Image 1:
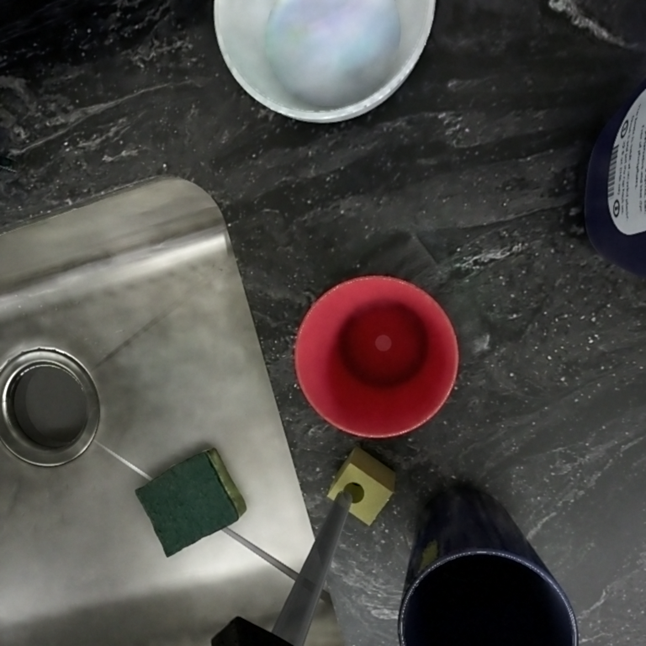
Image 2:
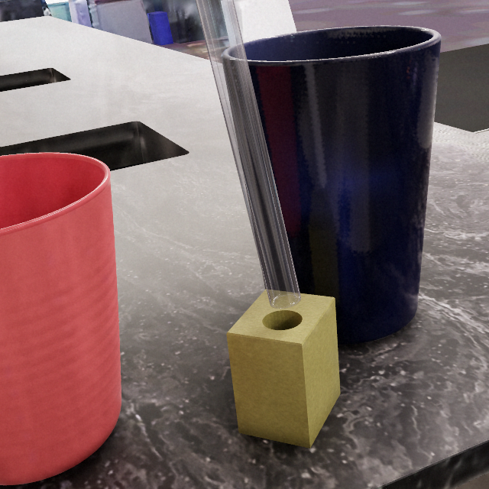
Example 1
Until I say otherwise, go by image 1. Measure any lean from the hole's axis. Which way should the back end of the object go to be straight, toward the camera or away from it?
Away from the camera, by 7°.

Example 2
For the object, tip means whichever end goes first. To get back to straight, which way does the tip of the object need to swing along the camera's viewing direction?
Toward the camera

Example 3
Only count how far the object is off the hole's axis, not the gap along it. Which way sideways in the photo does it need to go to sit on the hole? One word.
right

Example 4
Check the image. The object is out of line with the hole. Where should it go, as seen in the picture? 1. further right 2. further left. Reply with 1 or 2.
1

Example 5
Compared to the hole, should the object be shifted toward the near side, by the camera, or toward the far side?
Toward the near side, 2.1 mm.

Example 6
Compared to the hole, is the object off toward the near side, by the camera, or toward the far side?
Toward the far side, 2.1 mm.

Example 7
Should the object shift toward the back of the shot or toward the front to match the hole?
Toward the front
